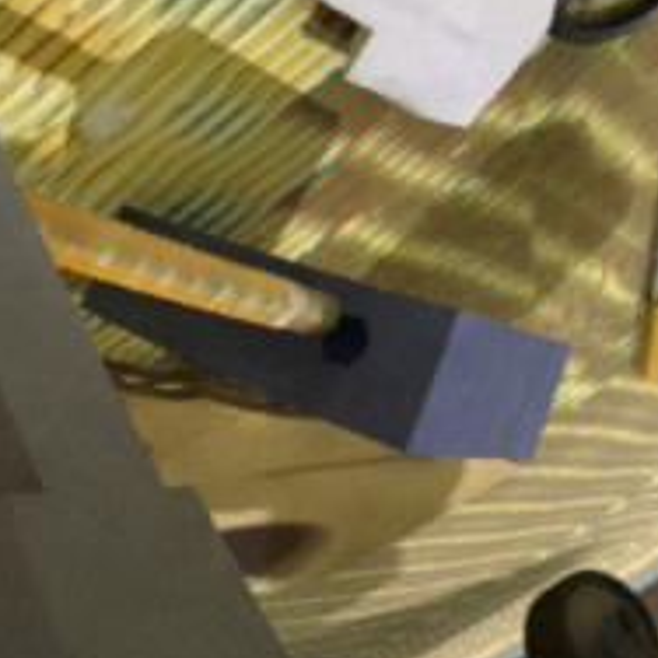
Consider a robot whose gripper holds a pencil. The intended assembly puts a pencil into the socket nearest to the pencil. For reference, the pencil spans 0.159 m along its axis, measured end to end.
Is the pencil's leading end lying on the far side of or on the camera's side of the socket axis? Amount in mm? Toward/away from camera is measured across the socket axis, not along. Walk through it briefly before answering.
Leading end at (323, 315), socket at (344, 340)
Gap along the axis ≈ 2.7 mm
Pushed straight in, it lands at (332, 318)
Its miss has a component of 18.5 px away from the camera
Scale that way ≈ 5.27 px/mm
Offset = 18.5 / 5.27 = 3.5 mm
=> far side, 3.5 mm
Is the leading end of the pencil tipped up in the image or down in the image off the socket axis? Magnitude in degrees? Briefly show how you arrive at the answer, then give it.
Leading end at (323, 315)
50 mm back along its center line: (93, 245)
If it were straight, that would be at (93, 239)
The difference has a component of 5.4 px down in the image
At about 8.21 px/mm, that's 5.4 / 8.21 = 0.7 mm
Its rear end leans asin(0.7 / 50) = 1° that way, so its leading end points up in the image
=> up, 1 degree
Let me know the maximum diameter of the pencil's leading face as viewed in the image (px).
43 px
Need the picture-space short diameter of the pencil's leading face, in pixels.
35 px
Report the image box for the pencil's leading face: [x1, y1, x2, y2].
[305, 294, 342, 336]
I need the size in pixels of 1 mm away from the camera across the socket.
5.3
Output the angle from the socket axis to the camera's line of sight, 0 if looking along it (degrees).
33 degrees
